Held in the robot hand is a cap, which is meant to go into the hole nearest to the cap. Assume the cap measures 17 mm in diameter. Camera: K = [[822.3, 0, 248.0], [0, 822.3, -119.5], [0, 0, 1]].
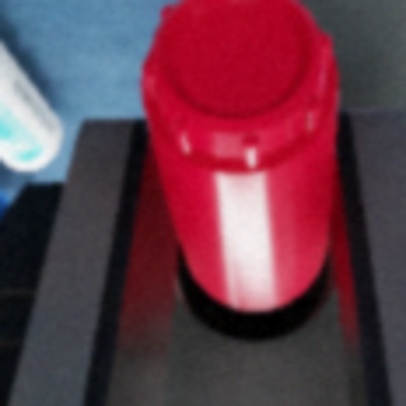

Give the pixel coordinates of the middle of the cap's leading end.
[255, 232]

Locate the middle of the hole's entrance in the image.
[254, 239]

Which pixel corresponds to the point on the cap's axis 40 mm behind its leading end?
[238, 69]

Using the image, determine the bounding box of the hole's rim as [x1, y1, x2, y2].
[164, 147, 343, 341]

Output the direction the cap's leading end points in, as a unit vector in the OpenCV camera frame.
[0.04, 0.65, 0.76]

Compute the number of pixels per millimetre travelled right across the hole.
8.4

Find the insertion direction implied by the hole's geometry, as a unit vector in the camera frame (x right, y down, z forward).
[-0.01, 0.50, 0.86]

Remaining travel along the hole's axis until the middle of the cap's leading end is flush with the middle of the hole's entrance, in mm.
Unclear from nearly end-on: probably 0 to 12 mm. A look from the side would help.

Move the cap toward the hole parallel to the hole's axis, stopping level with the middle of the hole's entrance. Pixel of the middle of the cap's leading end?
[254, 235]

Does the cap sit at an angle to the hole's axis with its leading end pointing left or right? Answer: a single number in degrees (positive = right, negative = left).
3

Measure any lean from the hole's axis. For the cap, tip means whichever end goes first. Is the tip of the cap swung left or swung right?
It's swung right.

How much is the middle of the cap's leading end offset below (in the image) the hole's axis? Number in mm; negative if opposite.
-0.4

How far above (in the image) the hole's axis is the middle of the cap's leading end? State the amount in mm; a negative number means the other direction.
0.4

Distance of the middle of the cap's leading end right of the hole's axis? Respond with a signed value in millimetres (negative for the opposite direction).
0.1

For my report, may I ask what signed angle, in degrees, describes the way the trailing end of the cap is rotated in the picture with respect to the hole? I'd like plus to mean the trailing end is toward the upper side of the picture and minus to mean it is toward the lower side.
+10°

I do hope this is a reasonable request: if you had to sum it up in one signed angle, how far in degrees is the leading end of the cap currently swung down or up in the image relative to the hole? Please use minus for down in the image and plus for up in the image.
-10°
